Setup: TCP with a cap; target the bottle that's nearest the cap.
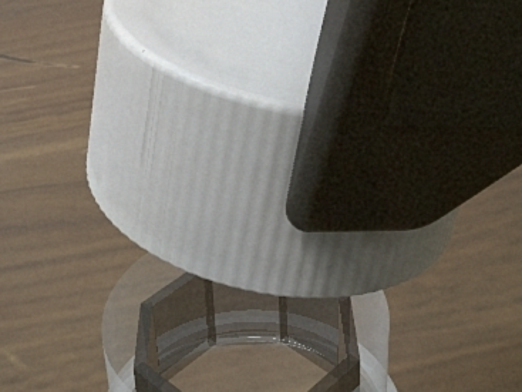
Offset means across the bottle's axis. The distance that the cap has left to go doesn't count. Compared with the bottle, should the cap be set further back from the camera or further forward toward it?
Further back
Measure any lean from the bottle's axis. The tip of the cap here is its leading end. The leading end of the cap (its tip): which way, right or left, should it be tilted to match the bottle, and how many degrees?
Right, 11°
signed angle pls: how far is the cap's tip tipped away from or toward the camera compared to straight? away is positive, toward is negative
-3°
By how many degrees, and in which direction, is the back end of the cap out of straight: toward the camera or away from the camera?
3°, away from the camera
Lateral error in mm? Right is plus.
3.2 mm
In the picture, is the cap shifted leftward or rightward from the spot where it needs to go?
It's shifted rightward.
